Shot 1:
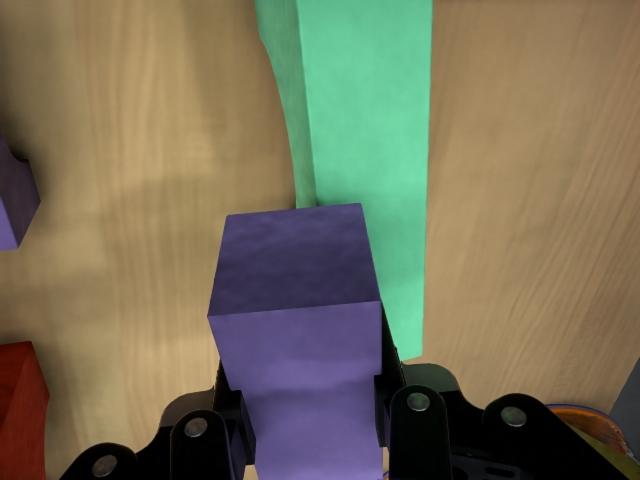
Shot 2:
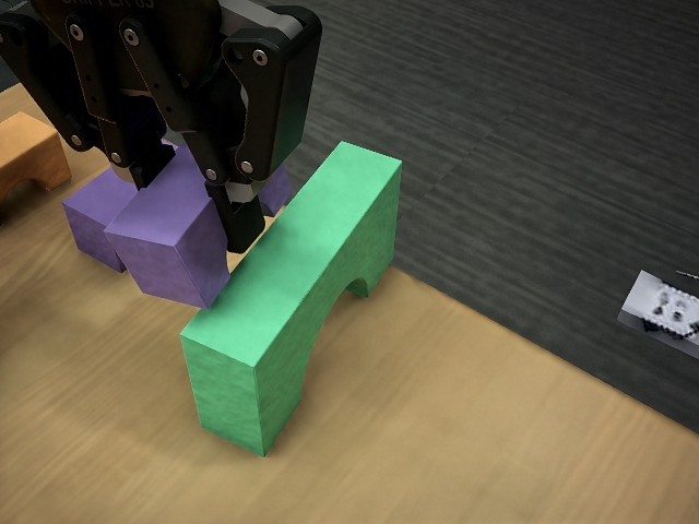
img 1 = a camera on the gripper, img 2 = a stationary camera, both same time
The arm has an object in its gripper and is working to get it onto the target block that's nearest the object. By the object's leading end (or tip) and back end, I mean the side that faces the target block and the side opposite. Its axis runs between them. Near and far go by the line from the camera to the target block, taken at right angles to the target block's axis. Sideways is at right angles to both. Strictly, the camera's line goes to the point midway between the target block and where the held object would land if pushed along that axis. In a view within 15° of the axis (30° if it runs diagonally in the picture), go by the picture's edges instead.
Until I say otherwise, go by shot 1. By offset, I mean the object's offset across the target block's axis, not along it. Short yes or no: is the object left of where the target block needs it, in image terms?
Yes
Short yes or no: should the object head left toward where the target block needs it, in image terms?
No
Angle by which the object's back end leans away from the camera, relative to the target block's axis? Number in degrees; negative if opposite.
0.4
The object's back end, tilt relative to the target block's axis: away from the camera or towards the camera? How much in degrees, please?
Away, 0.4°
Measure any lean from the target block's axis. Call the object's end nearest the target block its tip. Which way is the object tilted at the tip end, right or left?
Right
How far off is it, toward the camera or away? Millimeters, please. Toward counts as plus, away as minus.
-16 mm
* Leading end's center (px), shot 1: (307, 306)
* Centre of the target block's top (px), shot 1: (374, 198)
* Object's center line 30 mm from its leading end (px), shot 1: (309, 387)
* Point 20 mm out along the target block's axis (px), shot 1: (399, 228)
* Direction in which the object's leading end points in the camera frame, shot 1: [-0.04, -0.61, 0.80]
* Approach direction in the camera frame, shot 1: [-0.26, -0.49, 0.83]
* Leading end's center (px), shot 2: (220, 239)
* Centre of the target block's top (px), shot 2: (303, 237)
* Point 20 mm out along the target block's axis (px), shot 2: (302, 205)
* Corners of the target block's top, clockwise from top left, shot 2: (340, 140), (403, 160), (254, 368), (177, 334)
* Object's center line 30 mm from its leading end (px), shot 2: (196, 189)
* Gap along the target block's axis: 10 mm
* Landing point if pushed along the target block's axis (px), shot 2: (222, 255)
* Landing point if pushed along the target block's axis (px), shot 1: (299, 288)
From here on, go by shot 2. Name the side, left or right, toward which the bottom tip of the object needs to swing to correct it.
left
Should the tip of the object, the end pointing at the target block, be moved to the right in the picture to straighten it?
No
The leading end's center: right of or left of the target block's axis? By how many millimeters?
Left, 38 mm
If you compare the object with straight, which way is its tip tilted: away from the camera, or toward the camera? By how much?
Toward the camera, 3.0 degrees
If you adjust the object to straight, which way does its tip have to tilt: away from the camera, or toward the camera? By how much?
Away from the camera, 3.0 degrees
